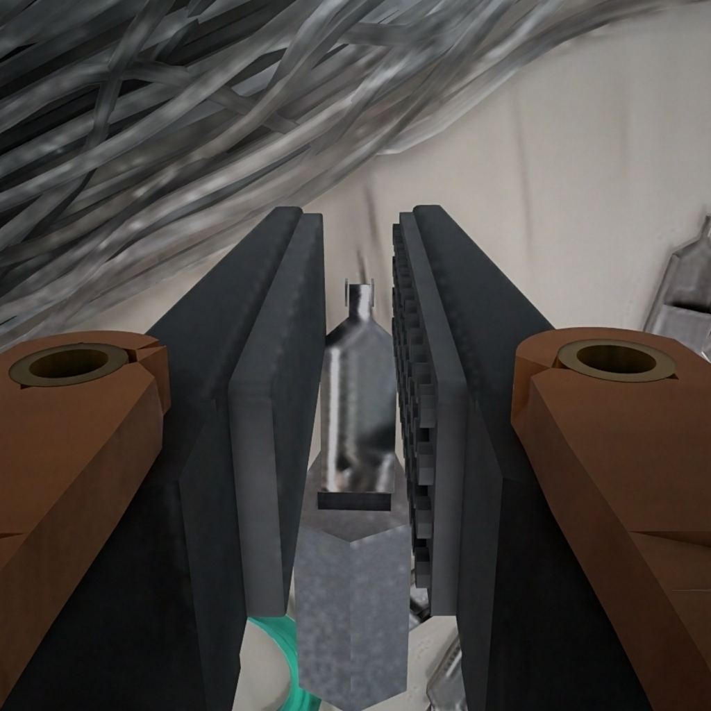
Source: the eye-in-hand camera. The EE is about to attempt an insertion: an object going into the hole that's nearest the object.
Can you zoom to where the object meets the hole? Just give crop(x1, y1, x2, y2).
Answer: crop(160, 200, 480, 520)
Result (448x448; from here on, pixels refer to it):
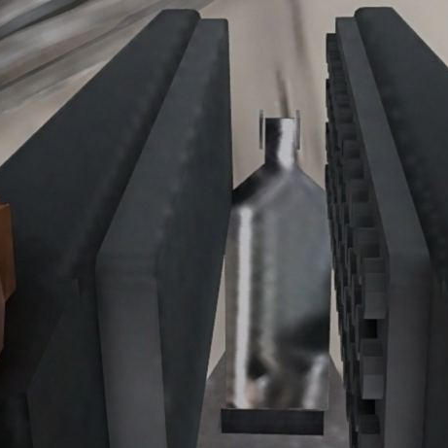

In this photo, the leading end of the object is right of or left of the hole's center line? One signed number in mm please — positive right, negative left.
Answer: 1

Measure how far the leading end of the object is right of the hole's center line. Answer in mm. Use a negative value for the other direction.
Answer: 1

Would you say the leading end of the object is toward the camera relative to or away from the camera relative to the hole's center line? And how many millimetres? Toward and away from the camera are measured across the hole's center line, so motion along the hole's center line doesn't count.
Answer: 0 mm

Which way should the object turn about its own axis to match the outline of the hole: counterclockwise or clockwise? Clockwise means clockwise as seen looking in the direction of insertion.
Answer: clockwise

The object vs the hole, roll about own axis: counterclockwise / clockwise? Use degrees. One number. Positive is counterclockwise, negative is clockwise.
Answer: 2.8

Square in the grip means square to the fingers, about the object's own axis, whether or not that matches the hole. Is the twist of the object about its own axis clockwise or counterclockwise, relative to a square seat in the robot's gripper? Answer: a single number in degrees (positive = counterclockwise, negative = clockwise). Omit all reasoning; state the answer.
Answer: 1.0

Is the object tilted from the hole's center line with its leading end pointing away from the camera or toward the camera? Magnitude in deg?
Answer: toward, 4.3 degrees

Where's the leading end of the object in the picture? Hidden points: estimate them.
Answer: x=276, y=400

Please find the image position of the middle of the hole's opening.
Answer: x=271, y=421

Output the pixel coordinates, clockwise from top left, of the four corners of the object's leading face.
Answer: x=227, y=390, x=326, y=391, x=328, y=409, x=225, y=409

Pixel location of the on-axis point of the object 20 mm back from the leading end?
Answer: x=278, y=243

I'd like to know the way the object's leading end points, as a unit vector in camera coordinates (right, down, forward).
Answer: [-0.01, 0.95, 0.31]

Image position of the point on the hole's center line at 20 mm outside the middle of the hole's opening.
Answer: x=270, y=272

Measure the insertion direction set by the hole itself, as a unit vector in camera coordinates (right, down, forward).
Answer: [0.00, 0.92, 0.38]

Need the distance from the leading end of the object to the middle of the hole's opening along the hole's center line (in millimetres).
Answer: 3 mm

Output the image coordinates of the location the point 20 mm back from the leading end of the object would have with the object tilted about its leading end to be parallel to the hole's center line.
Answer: x=276, y=248

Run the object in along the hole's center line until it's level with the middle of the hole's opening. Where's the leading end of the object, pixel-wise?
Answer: x=277, y=419

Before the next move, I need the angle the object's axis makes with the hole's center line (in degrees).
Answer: 4.3 degrees
